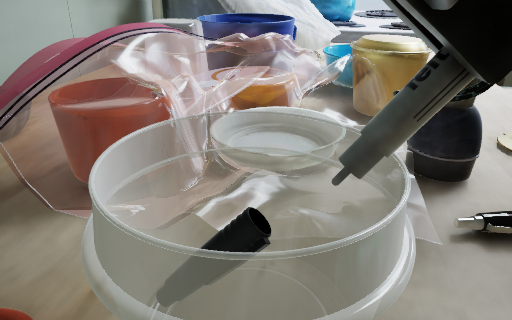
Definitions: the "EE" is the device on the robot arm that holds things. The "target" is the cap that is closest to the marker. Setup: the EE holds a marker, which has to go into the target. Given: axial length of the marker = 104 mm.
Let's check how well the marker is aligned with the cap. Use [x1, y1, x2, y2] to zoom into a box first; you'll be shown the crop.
[170, 50, 440, 320]
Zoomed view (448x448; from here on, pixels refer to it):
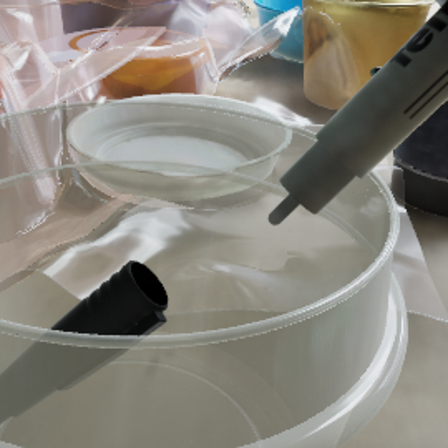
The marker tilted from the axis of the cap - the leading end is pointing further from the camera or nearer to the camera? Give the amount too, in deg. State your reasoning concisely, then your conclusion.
If it were straight, the marker would be seen about 79° from end-on
It's seen about 77° from end-on
Its tail end leans 79 - 77 = 2° nearer to the camera, so its leading end points further from the camera
Answer: 2 deg further
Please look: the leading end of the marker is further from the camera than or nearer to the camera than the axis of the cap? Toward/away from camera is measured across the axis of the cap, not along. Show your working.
Leading end at (269, 223), cap at (149, 283)
Gap along the axis ≈ 28.4 mm
Pushed straight in, it lands at (156, 311)
Its miss has a component of 11.2 px nearer to the camera
Scale that way ≈ 1.96 px/mm
Offset = 11.2 / 1.96 = 5.7 mm
Answer: nearer
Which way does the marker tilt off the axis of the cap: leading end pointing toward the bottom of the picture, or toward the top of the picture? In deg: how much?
6 deg down
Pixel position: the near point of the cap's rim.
(140, 289)
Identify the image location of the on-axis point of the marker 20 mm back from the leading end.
(351, 144)
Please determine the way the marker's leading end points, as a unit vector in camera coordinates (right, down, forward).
[-0.64, 0.70, 0.32]
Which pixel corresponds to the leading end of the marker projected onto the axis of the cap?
(256, 197)
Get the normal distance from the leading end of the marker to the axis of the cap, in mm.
7.8
